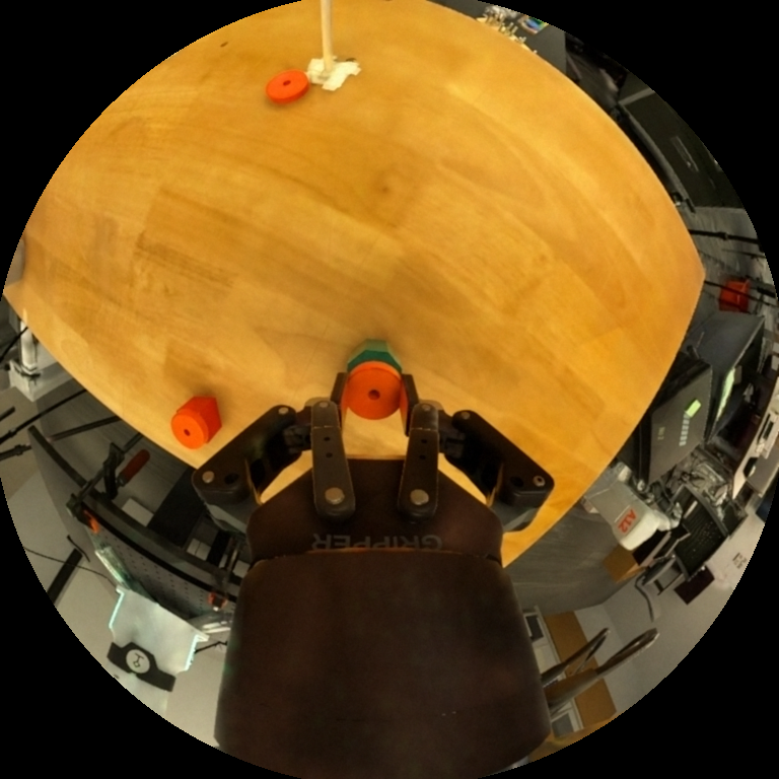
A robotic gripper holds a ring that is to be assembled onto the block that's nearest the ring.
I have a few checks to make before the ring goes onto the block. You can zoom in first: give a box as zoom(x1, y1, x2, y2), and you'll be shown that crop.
zoom(320, 330, 430, 440)
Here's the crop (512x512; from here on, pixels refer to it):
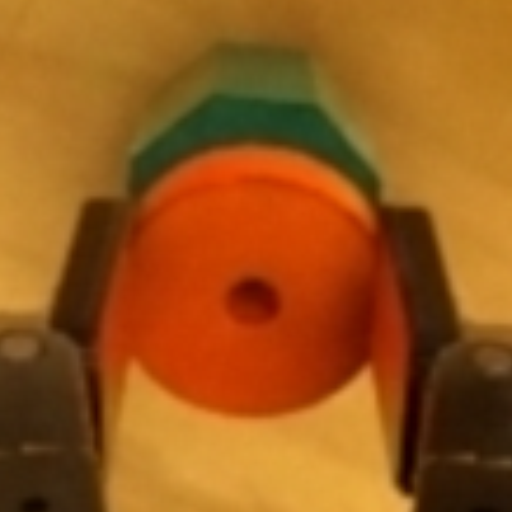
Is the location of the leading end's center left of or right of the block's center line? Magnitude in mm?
0 mm
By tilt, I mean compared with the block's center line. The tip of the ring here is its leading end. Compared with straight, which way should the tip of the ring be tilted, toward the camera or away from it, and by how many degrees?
Away from the camera, 5.3°
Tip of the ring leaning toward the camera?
Yes
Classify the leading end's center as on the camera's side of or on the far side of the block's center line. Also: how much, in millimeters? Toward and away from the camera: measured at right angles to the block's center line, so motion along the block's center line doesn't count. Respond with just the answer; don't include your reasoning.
far side, 3 mm
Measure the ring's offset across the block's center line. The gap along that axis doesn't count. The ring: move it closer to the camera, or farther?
Closer
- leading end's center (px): (253, 269)
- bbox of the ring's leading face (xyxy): [120, 146, 385, 381]
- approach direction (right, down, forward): [-0.06, -0.39, 0.92]
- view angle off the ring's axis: 27.6°
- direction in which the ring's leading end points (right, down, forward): [-0.04, -0.47, 0.88]
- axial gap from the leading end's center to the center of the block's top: 13 mm
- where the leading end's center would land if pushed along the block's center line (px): (252, 237)
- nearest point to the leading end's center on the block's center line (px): (253, 252)
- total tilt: 5.3°
